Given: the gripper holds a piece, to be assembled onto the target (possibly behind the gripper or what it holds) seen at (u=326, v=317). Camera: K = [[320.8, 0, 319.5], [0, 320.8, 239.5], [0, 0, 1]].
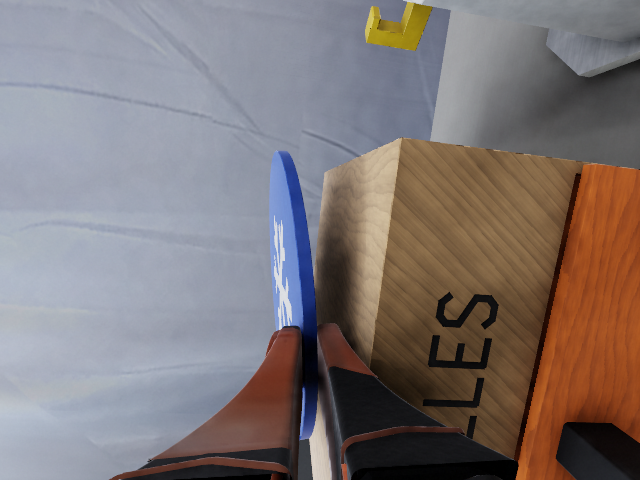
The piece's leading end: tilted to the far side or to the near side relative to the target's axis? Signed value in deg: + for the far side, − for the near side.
4.1

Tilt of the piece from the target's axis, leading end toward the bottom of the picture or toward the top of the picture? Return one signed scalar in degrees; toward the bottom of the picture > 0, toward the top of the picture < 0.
-9.4

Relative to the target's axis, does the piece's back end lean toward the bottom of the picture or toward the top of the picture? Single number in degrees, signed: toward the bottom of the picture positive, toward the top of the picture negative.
9.4

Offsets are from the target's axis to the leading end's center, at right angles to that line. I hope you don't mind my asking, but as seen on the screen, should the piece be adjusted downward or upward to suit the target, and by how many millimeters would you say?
Downward, 15.7 mm

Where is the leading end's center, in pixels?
(289, 286)

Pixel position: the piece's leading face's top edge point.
(279, 162)

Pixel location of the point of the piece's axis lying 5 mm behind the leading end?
(280, 287)

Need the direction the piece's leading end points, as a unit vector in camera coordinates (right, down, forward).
[0.97, -0.06, 0.22]

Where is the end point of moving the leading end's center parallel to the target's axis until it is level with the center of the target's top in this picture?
(328, 289)

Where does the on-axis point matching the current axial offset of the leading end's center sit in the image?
(287, 314)
